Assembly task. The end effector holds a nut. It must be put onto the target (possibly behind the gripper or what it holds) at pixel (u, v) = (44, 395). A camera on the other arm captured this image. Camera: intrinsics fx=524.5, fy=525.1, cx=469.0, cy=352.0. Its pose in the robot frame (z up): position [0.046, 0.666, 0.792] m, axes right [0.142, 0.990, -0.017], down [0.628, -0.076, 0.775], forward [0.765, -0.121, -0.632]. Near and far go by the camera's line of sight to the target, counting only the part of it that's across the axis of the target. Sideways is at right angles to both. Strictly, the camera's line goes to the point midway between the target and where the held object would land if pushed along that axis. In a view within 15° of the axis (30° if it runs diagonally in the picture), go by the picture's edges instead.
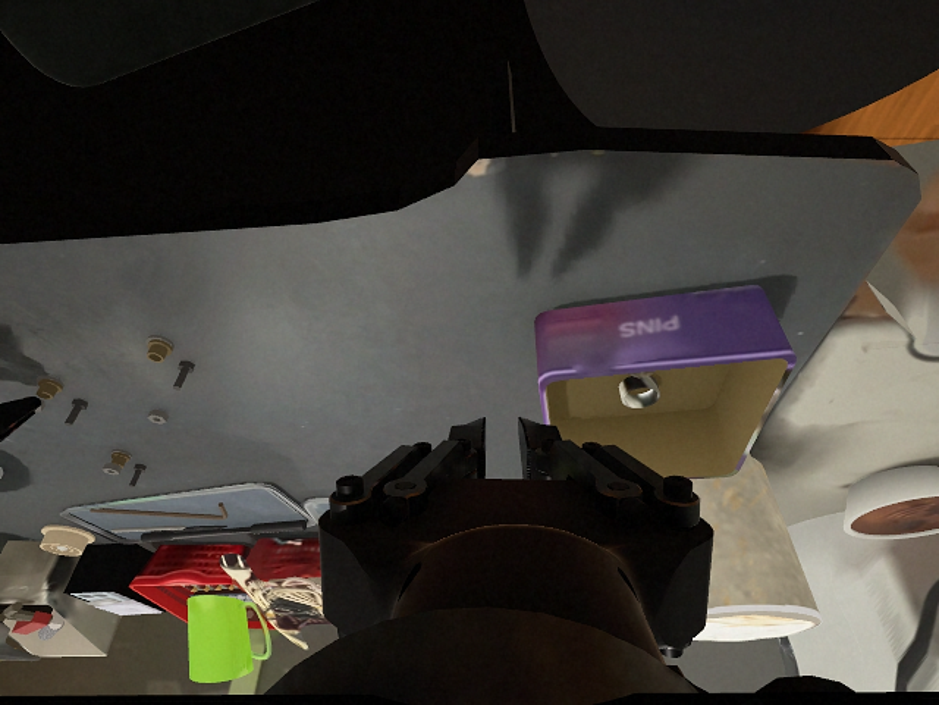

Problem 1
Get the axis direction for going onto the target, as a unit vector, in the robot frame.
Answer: [0.00, 0.00, -1.00]
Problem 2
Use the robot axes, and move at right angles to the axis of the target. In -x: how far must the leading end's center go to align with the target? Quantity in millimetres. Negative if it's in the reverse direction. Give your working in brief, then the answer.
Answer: Move right ≈ 2.8 mm, along [0.80, 0.60, 0.00]
Move away from the camera ≈ -7.2 mm, along [0.60, -0.80, 0.00]
x: 2.8 × 0.8 + -7.2 × 0.6 = -2.1 mm
Answer: 2.1
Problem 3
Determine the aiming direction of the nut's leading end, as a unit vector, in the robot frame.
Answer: [0.02, -0.07, -1.00]
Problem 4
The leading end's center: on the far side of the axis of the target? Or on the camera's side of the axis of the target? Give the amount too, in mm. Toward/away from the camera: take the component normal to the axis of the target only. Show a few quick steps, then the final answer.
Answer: Leading end at [34, 401], target at [44, 395]
Gap along the axis ≈ 2.8 mm
Pushed straight on, it lands at [37, 398]
Its miss has a component of 4.9 px away from the camera
Scale that way ≈ 0.68 px/mm
Offset = 4.9 / 0.68 = 7.2 mm
Answer: far side, 7.2 mm
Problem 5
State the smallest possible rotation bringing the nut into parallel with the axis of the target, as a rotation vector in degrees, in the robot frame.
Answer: [4, 1, 0]
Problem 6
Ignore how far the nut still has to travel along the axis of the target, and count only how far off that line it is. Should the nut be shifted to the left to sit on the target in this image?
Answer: No
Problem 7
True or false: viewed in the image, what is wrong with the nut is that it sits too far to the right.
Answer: False
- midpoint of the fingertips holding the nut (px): [39, 401]
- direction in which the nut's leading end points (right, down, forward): [-0.05, -0.75, 0.66]
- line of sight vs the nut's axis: 61°
